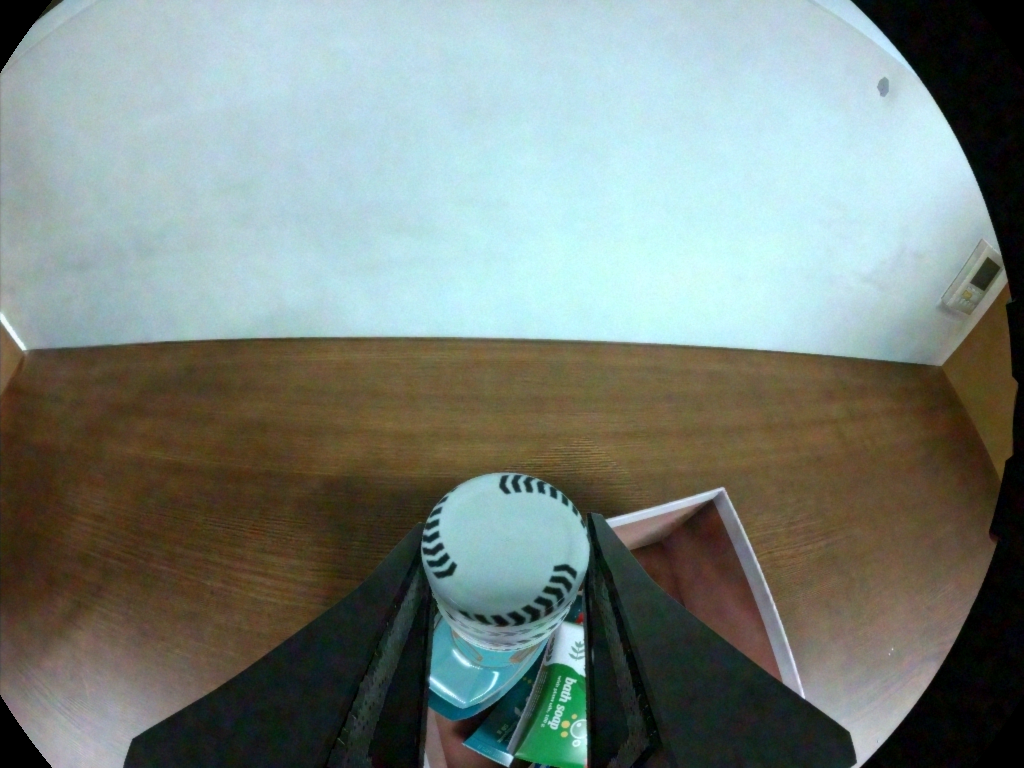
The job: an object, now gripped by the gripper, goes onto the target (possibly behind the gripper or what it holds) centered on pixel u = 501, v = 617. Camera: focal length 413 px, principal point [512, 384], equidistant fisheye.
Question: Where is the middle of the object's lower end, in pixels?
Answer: [503, 590]
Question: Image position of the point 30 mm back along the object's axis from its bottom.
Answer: [505, 548]
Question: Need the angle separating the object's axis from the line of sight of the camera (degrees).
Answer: 16 degrees
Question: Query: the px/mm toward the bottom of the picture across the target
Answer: 3.6
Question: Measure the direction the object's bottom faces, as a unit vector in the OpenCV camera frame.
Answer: [-0.03, 0.70, 0.72]
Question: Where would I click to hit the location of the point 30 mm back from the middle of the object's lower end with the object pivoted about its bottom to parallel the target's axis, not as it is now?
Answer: [516, 564]
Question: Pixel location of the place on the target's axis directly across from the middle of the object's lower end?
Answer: [503, 614]
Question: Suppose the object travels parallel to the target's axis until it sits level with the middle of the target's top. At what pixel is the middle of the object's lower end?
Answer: [501, 594]
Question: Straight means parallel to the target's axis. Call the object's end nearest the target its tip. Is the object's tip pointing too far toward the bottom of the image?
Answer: Yes
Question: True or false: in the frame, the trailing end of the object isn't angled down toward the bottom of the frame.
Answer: True
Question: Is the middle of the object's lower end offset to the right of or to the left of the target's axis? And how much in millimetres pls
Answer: Right, 0.1 mm
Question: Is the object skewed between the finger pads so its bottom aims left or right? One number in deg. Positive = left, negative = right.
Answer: 0
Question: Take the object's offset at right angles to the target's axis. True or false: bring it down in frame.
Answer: True
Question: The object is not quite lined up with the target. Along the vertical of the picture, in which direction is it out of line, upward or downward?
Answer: Upward
